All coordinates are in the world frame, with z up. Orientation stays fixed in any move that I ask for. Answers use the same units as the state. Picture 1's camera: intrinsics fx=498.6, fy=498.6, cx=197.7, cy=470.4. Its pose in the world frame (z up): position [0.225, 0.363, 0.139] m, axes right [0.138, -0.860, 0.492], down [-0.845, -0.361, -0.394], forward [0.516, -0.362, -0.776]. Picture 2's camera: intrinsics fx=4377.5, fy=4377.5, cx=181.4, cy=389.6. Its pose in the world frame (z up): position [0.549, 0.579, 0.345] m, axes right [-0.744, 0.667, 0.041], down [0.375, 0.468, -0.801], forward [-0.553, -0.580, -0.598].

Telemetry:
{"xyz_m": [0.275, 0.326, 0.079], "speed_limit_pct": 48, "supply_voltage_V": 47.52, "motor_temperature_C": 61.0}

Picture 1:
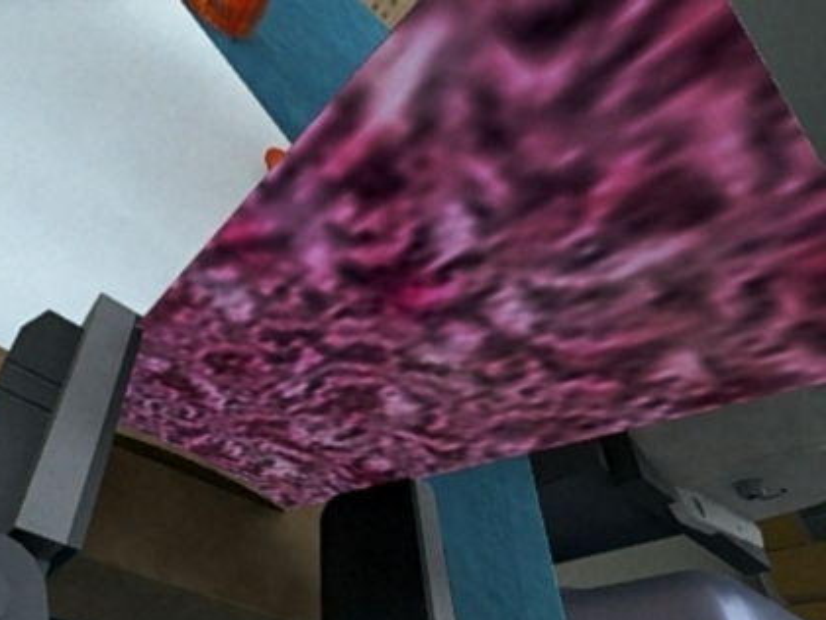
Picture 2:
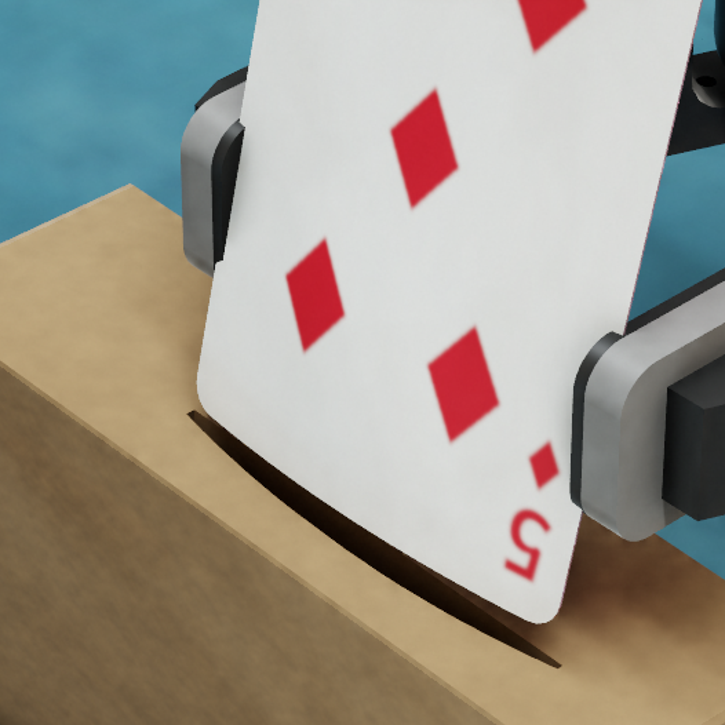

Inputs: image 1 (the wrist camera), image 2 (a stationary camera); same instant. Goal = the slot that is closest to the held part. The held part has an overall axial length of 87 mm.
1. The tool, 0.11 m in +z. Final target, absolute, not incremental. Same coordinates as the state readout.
[0.275, 0.326, 0.189]
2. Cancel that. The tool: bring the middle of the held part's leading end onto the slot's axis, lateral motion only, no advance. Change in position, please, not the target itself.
[0.000, 0.000, 0.000]
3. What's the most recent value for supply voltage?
47.52 V
